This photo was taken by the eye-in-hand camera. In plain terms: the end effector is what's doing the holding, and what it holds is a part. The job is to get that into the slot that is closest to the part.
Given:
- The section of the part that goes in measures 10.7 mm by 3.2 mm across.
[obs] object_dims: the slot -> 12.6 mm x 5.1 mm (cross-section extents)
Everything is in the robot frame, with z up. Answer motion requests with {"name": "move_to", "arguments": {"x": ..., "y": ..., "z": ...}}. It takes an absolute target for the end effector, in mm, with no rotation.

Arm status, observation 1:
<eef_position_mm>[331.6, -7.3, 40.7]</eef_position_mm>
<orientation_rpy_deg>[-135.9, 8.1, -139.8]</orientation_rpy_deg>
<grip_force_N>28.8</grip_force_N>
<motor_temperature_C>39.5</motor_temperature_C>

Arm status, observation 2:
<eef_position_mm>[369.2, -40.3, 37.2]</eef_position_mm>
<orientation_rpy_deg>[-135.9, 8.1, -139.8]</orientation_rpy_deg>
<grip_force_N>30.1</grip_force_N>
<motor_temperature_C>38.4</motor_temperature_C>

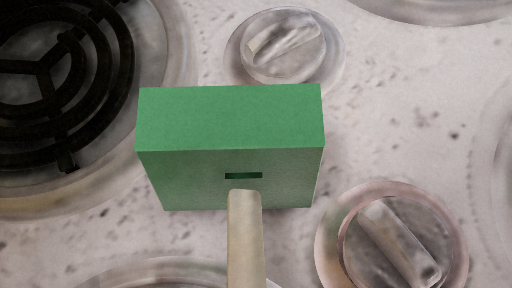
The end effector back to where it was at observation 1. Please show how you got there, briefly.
Now at [369.2, -40.3, 37.2]
Move by [-37.6, 33.0, 3.5]
x: 369.2 - 37.6 = 331.6
y: -40.3 + 33.0 = -7.3
z: 37.2 + 3.5 = 40.7
So: {"name": "move_to", "arguments": {"x": 331.6, "y": -7.3, "z": 40.7}}
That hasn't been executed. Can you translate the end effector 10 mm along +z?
{"name": "move_to", "arguments": {"x": 369.2, "y": -40.3, "z": 47.2}}
